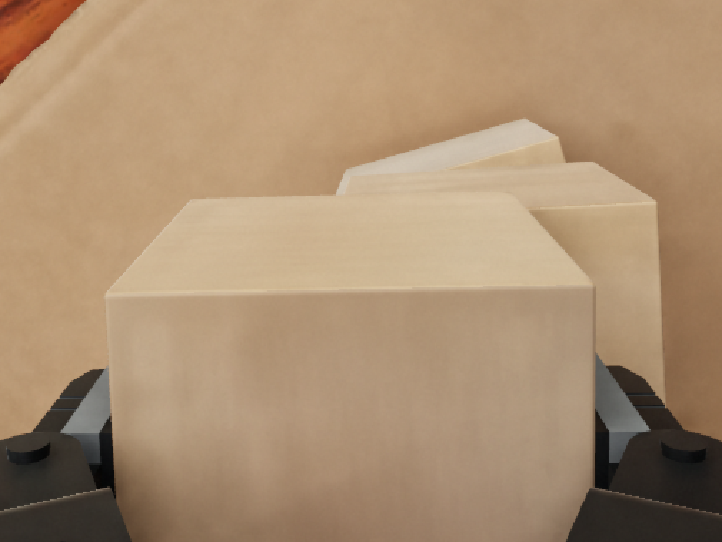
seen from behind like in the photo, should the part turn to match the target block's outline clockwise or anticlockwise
anticlockwise
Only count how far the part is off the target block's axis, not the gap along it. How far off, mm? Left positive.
27.4 mm
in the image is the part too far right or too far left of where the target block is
too far left
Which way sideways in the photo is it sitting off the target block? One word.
left
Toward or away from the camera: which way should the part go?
Away from the camera
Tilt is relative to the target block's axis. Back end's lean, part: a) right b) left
a
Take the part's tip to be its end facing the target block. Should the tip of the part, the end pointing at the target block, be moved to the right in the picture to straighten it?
Yes
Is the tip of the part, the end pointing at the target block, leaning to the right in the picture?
No
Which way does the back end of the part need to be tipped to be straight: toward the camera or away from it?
The back end needs to be tipped toward the camera.
